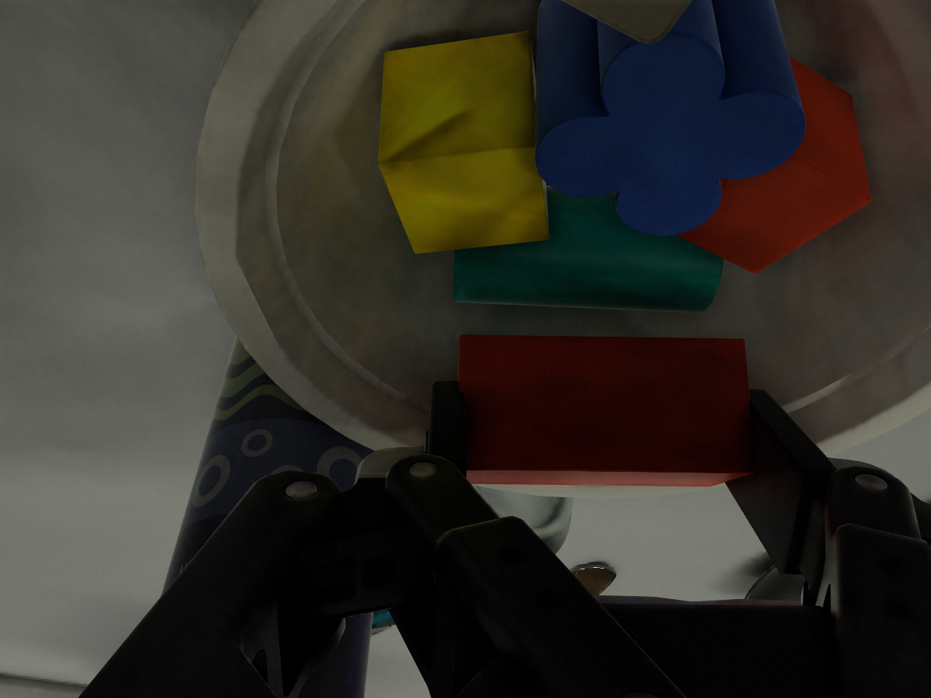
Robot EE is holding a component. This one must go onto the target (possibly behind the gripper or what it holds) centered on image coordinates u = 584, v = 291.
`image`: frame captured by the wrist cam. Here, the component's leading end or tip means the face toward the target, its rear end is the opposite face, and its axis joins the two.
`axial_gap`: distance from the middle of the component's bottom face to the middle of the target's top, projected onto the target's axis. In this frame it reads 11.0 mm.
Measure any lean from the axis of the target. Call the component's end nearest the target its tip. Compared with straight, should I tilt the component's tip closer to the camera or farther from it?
Farther from the camera.
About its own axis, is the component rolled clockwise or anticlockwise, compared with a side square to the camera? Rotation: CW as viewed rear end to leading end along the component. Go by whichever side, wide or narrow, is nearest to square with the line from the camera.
clockwise
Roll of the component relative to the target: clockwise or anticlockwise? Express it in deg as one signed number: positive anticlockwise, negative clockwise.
0
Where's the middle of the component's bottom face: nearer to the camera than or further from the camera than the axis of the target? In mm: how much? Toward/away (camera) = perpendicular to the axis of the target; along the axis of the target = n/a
further, 9.1 mm
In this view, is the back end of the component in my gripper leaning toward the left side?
Yes
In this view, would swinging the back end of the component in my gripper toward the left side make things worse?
Yes
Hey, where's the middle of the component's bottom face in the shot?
(590, 353)
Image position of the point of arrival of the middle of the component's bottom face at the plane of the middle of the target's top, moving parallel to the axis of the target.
(587, 317)
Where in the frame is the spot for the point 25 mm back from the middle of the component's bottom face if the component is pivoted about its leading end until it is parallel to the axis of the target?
(599, 447)
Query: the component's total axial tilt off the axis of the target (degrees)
24°
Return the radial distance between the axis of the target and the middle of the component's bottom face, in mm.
9.1 mm
